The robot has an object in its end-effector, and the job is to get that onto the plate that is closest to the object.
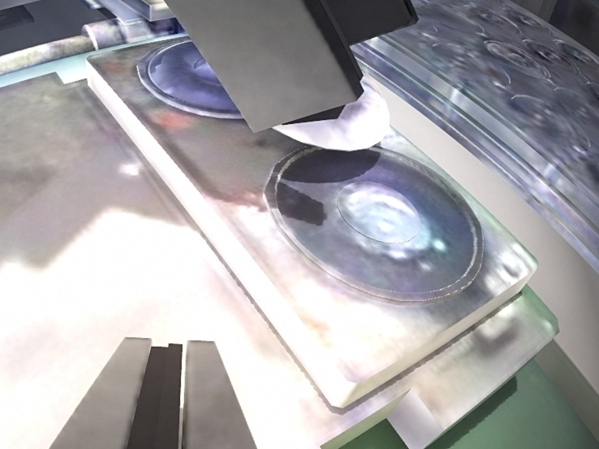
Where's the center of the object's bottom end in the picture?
(306, 82)
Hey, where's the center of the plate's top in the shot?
(288, 129)
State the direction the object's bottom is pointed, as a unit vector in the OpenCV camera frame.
[-0.23, 0.44, 0.87]
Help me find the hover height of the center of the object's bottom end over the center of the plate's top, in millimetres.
12.7 mm
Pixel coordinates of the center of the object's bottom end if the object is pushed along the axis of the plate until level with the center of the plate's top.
(297, 125)
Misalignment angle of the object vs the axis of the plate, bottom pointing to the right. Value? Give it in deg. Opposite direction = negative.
-13
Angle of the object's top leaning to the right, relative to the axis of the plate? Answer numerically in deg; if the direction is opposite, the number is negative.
+13
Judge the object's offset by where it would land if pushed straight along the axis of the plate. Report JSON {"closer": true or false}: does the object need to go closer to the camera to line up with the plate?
{"closer": true}
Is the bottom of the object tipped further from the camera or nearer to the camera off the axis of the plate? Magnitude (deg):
further, 7°
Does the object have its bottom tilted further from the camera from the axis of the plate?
yes
